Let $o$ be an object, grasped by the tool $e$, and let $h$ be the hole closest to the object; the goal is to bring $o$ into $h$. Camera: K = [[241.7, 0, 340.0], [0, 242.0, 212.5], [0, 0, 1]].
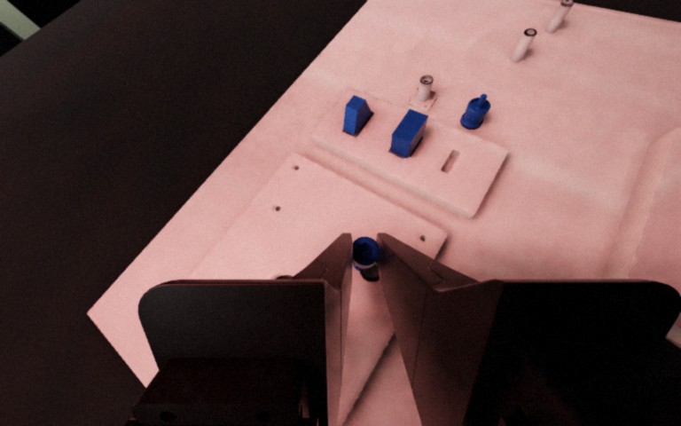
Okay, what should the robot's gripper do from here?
Swing the object's tail end 8° left, pivoting on its bottom. Shift the object 5.8 mm right and 3.0 mm toward the bottom of the picture. Then guide it straight in.
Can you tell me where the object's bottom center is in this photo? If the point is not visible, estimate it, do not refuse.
[360, 263]
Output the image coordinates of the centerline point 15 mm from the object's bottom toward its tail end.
[362, 257]
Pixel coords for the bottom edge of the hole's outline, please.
[372, 277]
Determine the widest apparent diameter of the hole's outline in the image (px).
17 px
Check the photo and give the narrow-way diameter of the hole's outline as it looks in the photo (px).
16 px
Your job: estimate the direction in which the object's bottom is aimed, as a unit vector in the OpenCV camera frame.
[0.00, 0.38, 0.92]
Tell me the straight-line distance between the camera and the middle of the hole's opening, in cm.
13.3 cm
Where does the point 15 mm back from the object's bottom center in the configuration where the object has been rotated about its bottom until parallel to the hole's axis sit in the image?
[358, 257]
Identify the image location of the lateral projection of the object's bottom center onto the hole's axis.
[371, 268]
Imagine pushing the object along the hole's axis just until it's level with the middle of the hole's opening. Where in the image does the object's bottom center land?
[360, 263]
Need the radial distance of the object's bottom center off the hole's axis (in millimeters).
6.5 mm
